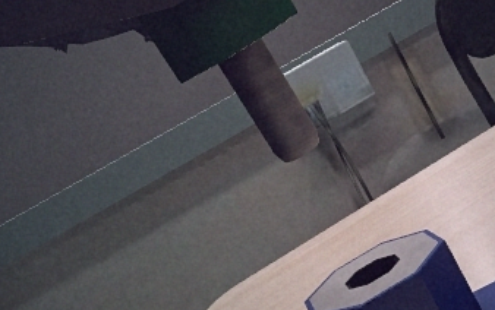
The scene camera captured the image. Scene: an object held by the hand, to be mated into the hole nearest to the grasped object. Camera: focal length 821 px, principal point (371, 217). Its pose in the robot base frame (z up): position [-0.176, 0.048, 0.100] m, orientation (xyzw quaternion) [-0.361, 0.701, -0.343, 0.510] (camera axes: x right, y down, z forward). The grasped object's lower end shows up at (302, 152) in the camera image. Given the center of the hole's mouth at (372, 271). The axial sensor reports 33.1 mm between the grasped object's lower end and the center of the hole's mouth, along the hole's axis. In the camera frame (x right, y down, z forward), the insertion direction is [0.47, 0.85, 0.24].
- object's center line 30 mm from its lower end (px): (232, 40)
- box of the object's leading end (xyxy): [283, 140, 321, 164]
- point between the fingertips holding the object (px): (225, 18)
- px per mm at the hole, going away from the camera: 1.2
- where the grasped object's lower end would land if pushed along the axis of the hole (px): (367, 269)

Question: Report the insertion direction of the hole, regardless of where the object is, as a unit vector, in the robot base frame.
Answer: [0.00, 0.00, -1.00]

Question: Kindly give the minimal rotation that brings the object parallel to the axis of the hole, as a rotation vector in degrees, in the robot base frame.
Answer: [3, 3, 0]

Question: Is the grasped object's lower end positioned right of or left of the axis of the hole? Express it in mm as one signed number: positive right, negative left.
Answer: -1

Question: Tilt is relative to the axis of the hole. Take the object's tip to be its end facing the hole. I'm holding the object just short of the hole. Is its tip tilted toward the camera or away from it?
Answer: Away from the camera.

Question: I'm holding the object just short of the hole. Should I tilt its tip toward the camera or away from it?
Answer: Toward the camera.

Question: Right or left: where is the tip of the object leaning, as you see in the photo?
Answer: right

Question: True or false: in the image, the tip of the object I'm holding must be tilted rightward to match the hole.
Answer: False

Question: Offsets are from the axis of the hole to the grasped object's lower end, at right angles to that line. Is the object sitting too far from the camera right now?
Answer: Yes

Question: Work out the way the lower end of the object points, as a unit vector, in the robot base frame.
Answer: [0.06, -0.05, -1.00]
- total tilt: 4 degrees
